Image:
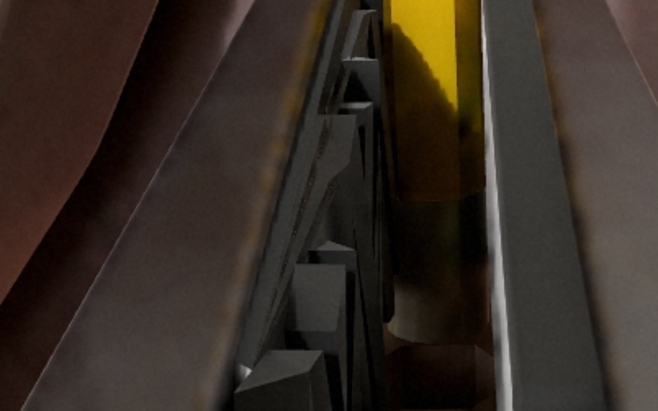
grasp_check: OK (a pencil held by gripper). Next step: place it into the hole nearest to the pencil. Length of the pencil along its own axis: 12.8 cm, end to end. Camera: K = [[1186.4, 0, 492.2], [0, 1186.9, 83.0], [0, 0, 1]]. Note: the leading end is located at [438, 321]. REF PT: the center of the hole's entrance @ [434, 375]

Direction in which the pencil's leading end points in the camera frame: [0.03, 0.98, 0.21]
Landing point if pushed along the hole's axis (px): [439, 347]
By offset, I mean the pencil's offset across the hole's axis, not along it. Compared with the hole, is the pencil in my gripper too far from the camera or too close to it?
It's too far from the camera.
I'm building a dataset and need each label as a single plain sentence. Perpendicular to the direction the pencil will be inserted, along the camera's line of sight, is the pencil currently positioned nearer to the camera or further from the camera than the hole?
It is positioned further from the camera.
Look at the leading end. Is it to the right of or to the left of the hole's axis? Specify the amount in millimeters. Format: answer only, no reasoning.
0 mm
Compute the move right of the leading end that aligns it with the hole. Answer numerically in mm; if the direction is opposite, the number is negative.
0
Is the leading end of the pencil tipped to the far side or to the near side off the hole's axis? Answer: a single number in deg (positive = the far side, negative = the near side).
-1
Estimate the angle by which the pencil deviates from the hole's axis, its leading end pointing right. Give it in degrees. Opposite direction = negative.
0
